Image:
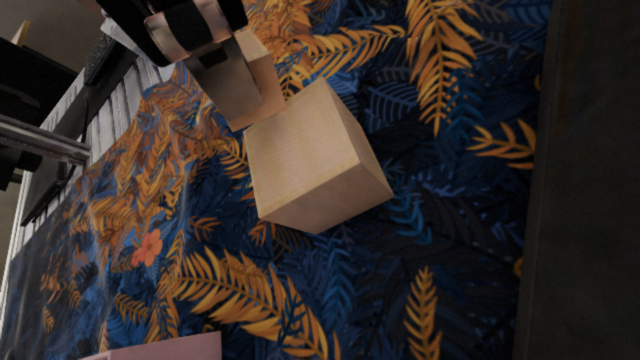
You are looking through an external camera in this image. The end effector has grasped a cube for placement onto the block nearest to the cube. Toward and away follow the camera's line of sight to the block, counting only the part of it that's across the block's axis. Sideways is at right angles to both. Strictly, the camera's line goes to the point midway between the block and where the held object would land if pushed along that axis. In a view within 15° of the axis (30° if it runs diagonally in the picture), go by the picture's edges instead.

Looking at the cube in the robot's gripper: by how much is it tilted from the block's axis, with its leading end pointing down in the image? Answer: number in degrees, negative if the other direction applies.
25.4
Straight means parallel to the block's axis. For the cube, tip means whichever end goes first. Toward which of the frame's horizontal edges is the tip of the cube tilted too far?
Toward the bottom edge
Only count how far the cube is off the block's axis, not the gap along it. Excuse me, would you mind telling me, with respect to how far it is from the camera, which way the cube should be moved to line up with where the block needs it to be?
Nearer the camera
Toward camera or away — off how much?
25 mm away from the camera.
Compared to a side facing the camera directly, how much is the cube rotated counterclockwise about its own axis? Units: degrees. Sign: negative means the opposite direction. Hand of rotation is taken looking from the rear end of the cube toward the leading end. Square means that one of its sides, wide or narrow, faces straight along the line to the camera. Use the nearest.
4.3
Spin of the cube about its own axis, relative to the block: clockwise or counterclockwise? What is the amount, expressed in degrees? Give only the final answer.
13.7° counterclockwise
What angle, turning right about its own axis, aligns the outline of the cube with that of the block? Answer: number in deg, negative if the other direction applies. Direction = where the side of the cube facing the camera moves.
-13.7
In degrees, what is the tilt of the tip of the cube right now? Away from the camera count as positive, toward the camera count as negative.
+4.4°
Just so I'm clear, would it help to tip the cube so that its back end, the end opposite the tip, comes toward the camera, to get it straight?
No
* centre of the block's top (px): [291, 144]
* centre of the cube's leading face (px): [251, 105]
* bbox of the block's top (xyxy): [242, 74, 360, 219]
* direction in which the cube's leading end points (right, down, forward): [0.14, 0.59, 0.80]
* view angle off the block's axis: 45.0°
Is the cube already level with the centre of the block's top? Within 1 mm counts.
no
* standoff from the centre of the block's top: 15 mm
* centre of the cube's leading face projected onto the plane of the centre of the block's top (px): [270, 119]
